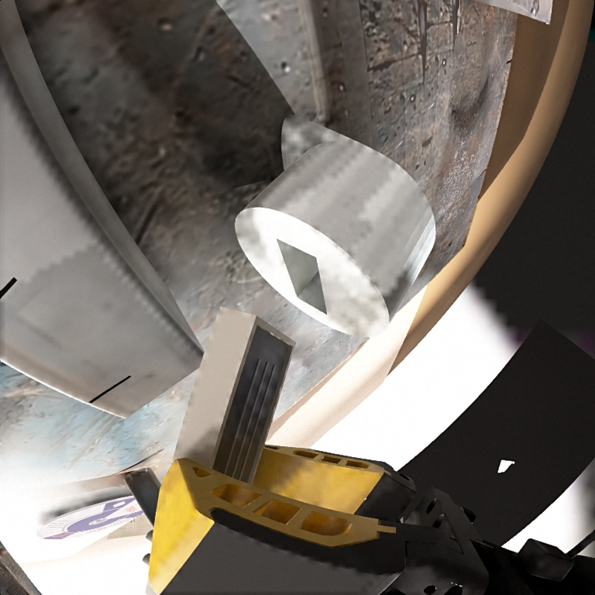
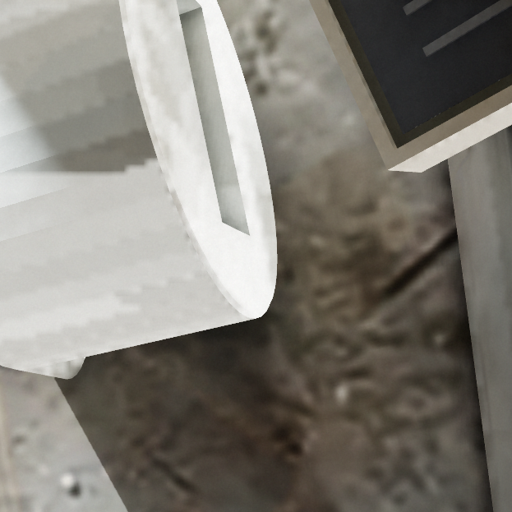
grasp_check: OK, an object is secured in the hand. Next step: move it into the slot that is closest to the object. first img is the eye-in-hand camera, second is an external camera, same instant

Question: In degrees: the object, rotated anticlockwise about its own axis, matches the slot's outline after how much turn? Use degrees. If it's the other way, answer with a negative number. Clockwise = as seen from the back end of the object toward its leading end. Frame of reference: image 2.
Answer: -3
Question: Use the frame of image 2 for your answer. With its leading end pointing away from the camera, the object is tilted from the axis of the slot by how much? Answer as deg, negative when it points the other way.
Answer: 14
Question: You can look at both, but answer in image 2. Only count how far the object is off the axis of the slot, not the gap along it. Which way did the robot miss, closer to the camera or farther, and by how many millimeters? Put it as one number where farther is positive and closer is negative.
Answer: +2.5 mm
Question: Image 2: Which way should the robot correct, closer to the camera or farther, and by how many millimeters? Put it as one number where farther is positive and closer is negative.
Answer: -2.5 mm
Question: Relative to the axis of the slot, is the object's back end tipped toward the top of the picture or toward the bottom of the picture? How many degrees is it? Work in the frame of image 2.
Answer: up, 15°
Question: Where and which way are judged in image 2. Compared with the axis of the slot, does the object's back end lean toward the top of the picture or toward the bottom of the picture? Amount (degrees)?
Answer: up, 15°
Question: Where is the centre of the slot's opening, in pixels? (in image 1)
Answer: (304, 281)
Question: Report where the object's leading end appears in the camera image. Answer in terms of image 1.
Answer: (263, 327)
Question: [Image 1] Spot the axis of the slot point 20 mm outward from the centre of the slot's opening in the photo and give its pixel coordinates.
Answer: (273, 321)
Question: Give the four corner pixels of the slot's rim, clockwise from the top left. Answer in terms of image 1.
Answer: (275, 238), (316, 257), (327, 315), (297, 297)
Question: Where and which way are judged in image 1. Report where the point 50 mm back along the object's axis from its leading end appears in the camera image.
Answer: (224, 452)
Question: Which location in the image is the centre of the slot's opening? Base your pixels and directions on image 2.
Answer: (211, 107)
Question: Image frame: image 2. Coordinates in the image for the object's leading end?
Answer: (353, 60)
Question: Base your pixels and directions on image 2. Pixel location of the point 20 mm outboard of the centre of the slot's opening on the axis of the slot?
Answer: (328, 69)
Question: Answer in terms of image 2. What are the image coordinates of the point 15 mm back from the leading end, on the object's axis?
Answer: (437, 6)
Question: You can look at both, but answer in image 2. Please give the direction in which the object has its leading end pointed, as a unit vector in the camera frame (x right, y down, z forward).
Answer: [-0.70, 0.39, 0.60]
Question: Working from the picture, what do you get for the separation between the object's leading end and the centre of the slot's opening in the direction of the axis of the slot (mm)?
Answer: 23.8 mm
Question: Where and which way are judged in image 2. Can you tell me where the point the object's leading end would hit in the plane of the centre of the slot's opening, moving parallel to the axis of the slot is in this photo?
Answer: (214, 105)
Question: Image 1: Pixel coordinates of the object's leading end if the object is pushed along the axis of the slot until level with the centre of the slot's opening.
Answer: (300, 280)
